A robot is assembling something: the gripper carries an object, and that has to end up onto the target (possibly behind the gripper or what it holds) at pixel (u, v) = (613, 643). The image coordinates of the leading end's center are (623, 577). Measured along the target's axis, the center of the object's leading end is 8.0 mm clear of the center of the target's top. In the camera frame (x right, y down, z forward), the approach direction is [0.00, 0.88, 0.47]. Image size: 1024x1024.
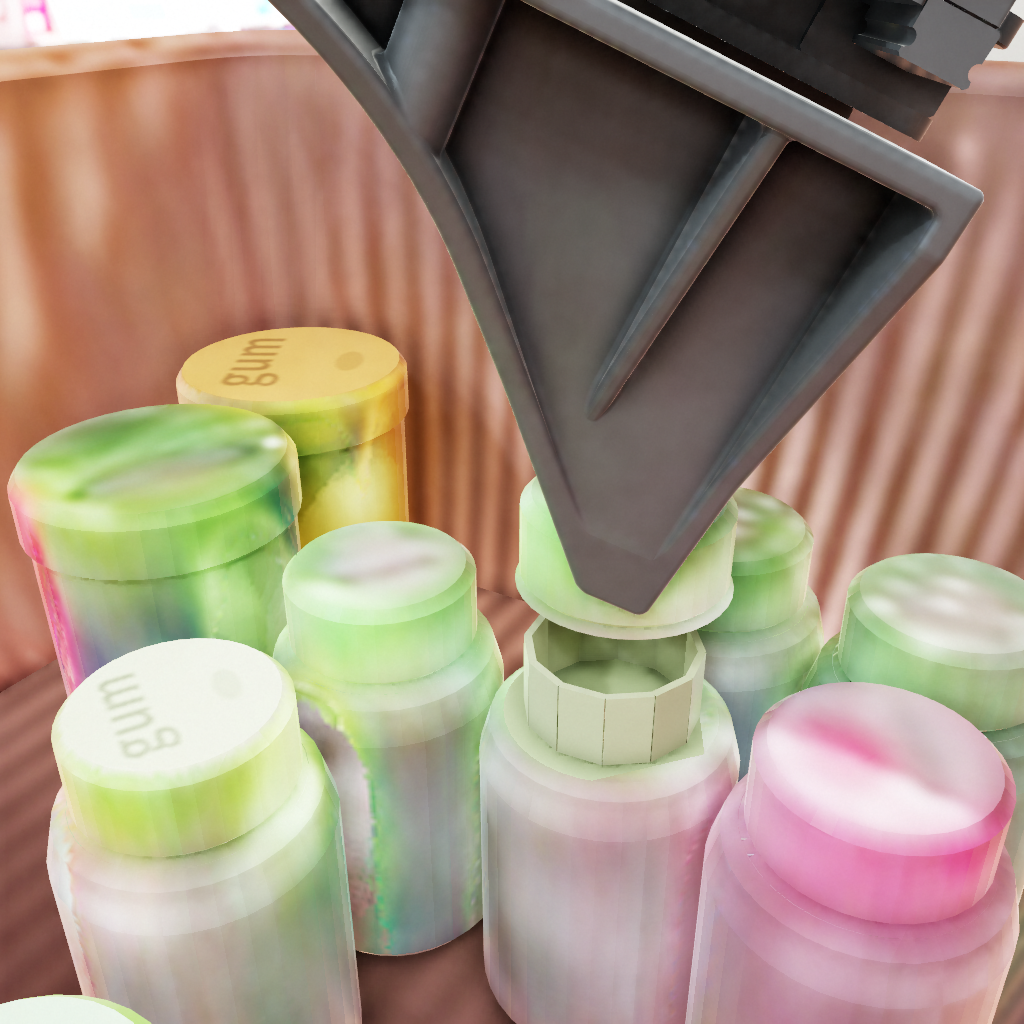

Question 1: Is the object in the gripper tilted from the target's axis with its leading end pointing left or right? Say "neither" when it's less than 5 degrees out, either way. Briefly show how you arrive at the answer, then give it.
Leading end at (623, 577)
10 mm back along its center line: (626, 529)
If it were straight, that would be at (626, 529)
The difference has a component of 0.4 px right
At about 5.72 px/mm, that's 0.4 / 5.72 = 0.1 mm
Its top leans asin(0.1 / 10) = 1° that way, so its leading end points left
So: neither
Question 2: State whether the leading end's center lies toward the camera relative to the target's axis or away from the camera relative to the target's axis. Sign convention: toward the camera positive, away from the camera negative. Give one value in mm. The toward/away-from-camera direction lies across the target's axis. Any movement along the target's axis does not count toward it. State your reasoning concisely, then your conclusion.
Leading end at (623, 577), target at (613, 643)
Gap along the axis ≈ 8.0 mm
Pushed straight on, it lands at (621, 615)
Its miss has a component of 28.8 px away from the camera
Scale that way ≈ 3.13 px/mm
Offset = 28.8 / 3.13 = 9.2 mm
So: -9.2
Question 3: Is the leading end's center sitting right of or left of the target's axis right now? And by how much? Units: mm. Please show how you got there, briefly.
Leading end at (623, 577), target at (613, 643)
Gap along the axis ≈ 8.0 mm
Pushed straight on, it lands at (621, 615)
Its miss has a component of 6.0 px right
Scale that way ≈ 5.59 px/mm
Offset = 6.0 / 5.59 = 1.1 mm
So: 1.1 mm right
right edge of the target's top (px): (705, 649)
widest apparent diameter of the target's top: 181 px
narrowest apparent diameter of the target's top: 104 px
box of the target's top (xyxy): [524, 594, 704, 699]
